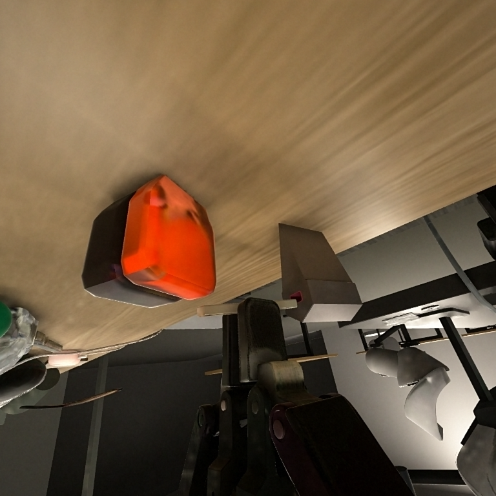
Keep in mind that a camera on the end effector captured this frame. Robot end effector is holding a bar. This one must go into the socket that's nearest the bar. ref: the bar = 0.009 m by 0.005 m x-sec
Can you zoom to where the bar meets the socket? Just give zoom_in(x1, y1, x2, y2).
zoom_in(230, 260, 330, 360)
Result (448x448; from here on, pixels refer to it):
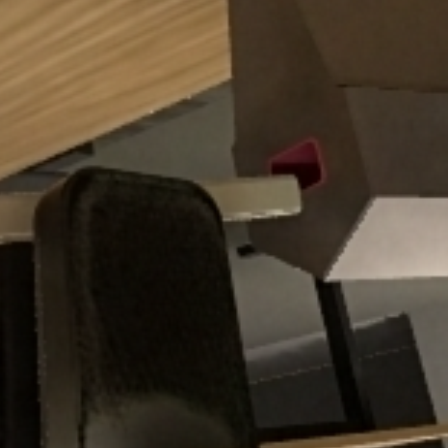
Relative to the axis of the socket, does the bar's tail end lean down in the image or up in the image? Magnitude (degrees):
Down, 3.7°
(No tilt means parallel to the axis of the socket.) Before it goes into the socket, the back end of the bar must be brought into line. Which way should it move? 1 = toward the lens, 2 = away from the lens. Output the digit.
2
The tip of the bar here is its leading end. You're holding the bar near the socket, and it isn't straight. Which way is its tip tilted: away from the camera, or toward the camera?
away
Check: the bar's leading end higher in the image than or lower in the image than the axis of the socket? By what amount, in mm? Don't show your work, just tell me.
Lower, 3.5 mm
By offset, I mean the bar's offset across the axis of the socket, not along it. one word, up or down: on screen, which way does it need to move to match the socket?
up
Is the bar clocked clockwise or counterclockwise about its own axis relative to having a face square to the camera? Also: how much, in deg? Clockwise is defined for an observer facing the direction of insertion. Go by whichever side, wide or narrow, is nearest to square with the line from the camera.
Counterclockwise, 2.3°
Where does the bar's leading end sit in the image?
[277, 196]
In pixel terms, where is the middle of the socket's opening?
[295, 170]
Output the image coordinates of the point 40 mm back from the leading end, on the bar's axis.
[25, 217]
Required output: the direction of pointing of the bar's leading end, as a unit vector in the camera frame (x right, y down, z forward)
[0.82, 0.07, 0.56]
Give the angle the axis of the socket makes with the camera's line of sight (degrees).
48.5°
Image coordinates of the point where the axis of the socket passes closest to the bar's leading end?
[277, 170]
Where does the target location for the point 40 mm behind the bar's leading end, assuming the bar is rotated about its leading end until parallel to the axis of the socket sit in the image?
[13, 193]
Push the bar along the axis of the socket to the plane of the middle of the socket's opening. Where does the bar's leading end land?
[296, 196]
